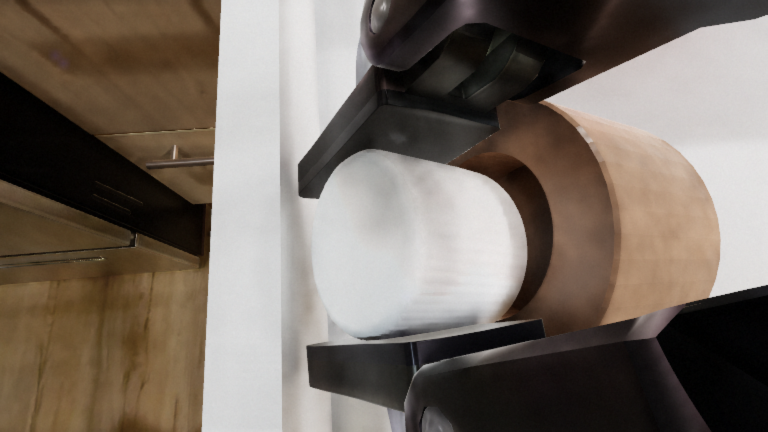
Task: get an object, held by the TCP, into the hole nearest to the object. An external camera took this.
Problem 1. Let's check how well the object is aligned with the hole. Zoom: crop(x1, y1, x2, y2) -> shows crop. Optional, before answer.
crop(230, 30, 610, 410)
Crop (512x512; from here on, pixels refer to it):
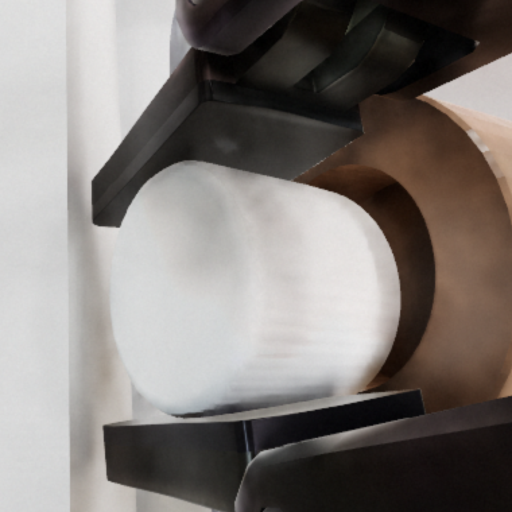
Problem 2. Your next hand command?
Swing the object's rear end 8 degrees away from the camera, pivoting on its leading end. Shift the object 2.9 mm up in the image and 3.0 mm toward the camera. Then slide it straight in.
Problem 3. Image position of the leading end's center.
(302, 295)
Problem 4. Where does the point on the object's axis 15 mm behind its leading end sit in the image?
(220, 294)
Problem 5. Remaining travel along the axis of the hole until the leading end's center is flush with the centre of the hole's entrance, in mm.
3.5 mm
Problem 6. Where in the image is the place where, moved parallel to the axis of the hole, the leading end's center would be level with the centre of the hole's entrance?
(320, 296)
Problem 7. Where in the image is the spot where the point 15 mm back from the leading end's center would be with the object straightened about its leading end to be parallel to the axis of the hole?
(211, 294)
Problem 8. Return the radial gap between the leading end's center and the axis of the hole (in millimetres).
4.1
